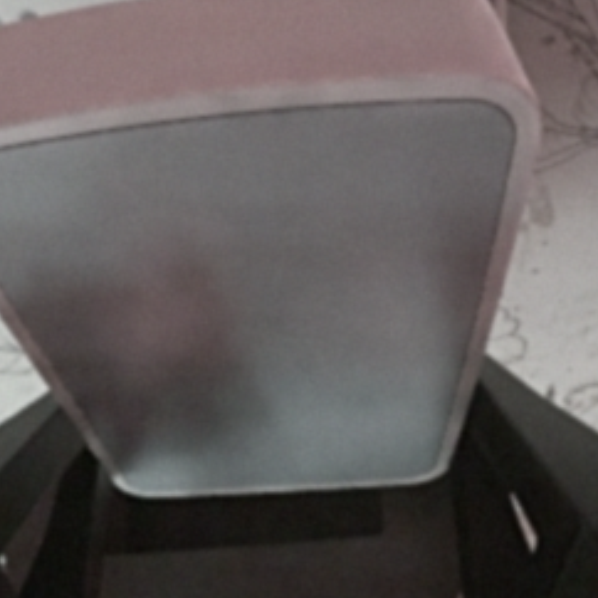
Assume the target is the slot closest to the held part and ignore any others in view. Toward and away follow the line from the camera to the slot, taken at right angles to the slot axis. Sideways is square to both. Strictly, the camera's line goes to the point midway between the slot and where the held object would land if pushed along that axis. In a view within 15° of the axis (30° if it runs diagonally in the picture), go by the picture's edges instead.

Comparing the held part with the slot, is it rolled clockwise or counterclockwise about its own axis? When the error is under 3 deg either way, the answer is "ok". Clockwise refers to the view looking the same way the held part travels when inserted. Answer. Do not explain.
ok
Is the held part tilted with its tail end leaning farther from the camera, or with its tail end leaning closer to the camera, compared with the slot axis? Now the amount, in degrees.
closer, 5 deg
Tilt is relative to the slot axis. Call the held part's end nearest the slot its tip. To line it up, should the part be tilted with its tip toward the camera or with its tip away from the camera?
Tilt it 5° with its tip toward the camera.
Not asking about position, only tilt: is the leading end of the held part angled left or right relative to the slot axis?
left
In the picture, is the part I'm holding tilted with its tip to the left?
Yes
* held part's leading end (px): (281, 444)
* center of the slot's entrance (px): (224, 492)
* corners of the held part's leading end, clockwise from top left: (144, 407), (418, 390), (429, 483), (140, 498)
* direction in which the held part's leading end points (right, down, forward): [0.17, 0.44, 0.88]
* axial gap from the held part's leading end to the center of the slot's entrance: 17.6 mm
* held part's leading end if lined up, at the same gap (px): (205, 459)
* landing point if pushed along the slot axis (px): (295, 478)
